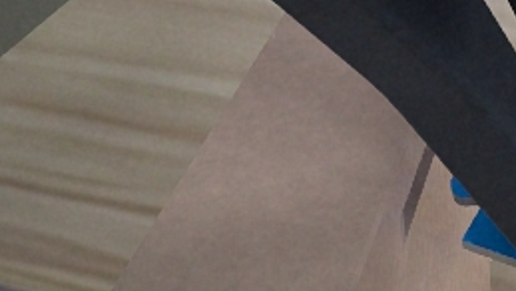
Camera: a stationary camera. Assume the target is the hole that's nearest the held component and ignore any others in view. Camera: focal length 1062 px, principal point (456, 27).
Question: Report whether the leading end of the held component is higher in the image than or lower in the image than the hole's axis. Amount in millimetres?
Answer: 0.3 mm lower

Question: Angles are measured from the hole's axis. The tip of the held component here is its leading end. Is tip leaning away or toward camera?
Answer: away

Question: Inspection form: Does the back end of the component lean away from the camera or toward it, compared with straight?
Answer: The back end leans 12.8° toward the camera.

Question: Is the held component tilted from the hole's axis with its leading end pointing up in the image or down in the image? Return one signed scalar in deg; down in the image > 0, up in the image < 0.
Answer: -12.1

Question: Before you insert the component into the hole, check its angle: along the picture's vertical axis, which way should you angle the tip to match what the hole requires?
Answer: Down

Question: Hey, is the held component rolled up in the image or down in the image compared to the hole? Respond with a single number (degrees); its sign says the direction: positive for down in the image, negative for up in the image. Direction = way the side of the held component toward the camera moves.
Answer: 12.7

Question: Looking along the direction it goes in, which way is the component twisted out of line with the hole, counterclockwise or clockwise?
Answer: It's twisted 12.7° counterclockwise out of line.

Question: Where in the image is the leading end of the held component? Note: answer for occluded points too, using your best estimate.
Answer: (454, 178)

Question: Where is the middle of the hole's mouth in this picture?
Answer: (422, 173)

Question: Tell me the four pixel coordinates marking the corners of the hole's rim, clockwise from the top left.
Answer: (436, 114), (438, 140), (405, 238), (402, 211)

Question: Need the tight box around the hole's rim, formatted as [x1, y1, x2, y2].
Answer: [402, 114, 438, 238]

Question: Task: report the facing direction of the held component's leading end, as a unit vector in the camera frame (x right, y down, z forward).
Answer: [-0.88, -0.23, 0.42]

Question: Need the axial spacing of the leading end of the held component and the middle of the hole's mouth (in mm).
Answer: 3.9

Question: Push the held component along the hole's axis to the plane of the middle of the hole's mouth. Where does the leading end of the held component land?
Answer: (421, 175)

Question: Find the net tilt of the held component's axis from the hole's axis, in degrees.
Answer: 17.5
